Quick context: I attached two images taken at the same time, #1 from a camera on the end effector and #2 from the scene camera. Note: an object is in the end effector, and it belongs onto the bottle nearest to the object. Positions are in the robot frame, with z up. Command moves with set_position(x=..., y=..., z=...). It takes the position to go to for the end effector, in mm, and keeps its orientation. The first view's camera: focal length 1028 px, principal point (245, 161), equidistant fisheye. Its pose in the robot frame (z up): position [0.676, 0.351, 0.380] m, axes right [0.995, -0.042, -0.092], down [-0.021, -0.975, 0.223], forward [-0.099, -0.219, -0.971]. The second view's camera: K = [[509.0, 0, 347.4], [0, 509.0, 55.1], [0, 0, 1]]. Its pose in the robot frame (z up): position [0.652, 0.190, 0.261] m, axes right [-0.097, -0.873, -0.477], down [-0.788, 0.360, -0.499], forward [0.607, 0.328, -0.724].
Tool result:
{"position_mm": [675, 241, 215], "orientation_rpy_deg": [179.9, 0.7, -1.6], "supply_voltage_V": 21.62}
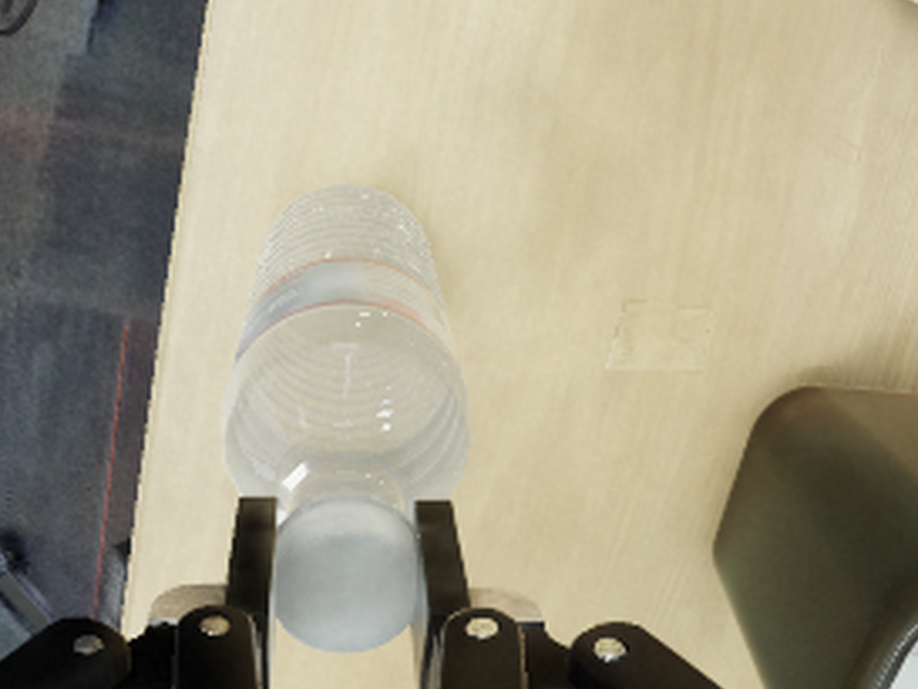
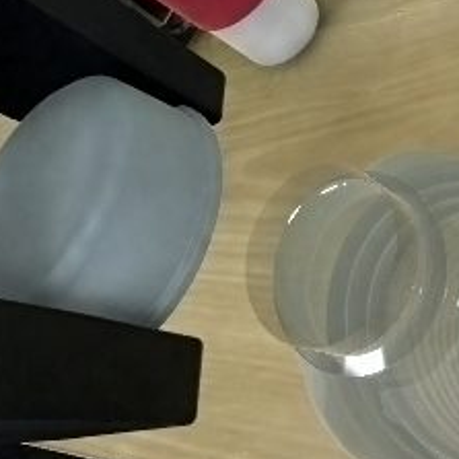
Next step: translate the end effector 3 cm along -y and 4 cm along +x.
set_position(x=715, y=211, z=215)

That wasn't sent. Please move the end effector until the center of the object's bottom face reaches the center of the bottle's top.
set_position(x=675, y=230, z=184)
